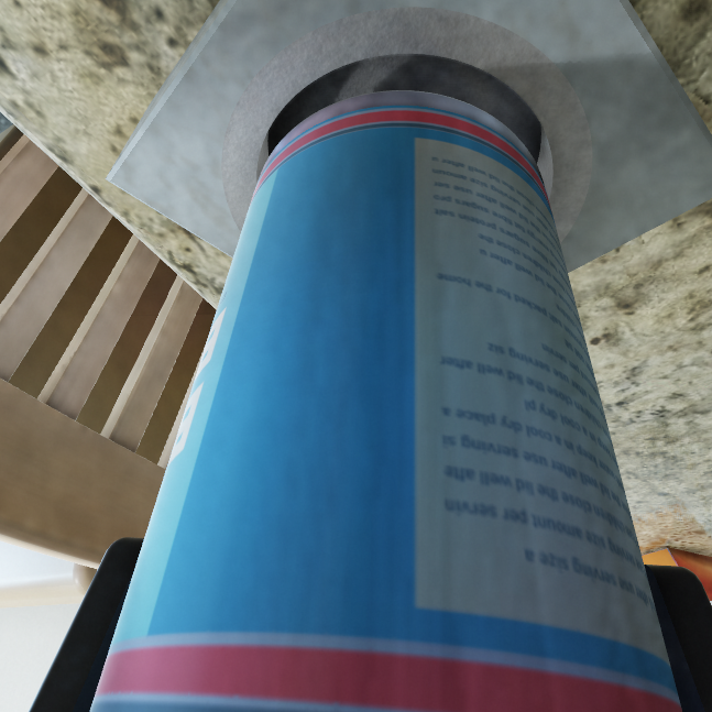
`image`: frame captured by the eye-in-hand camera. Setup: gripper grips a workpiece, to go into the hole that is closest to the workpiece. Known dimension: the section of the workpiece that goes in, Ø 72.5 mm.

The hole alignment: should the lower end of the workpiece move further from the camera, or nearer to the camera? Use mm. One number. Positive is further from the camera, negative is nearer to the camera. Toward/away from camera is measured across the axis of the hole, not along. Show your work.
Leading end at (396, 223), hole at (400, 200)
Gap along the axis ≈ 4.7 mm
Pushed straight in, it lands at (396, 211)
Its miss has a component of 10.8 px further from the camera
Scale that way ≈ 3.07 px/mm
Offset = 10.8 / 3.07 = 3.5 mm
Final answer: -3.5
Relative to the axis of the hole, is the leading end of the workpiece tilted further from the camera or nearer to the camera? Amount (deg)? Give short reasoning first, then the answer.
Leading end at (396, 223)
50 mm back along its center line: (391, 389)
If it were straight, that would be at (394, 390)
The difference has a component of 1.5 px nearer to the camera
At about 2.69 px/mm, that's 1.5 / 2.69 = 0.6 mm
Its rear end leans asin(0.6 / 50) = 1° that way, so its leading end points further from the camera
Final answer: further, 1 degree
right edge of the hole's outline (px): (549, 199)
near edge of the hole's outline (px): (403, 53)
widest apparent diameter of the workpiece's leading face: 286 px
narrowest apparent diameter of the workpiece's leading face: 226 px
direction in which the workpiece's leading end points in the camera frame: [0.08, -0.76, 0.64]
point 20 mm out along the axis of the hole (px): (400, 254)
